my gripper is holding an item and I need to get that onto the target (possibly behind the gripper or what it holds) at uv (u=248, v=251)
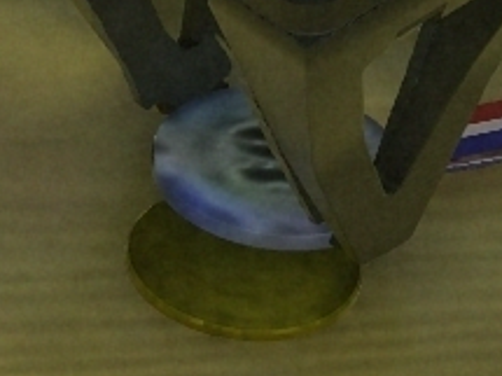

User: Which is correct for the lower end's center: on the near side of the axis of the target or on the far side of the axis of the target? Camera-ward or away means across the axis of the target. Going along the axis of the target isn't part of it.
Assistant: Far side
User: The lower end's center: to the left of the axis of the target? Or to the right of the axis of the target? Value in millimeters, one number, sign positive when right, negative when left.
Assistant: 2.6
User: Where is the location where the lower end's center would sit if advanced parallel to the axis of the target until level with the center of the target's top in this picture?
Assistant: (276, 181)
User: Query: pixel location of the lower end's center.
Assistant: (277, 174)
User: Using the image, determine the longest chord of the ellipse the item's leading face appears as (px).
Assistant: 254 px
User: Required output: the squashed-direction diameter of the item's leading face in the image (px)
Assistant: 149 px
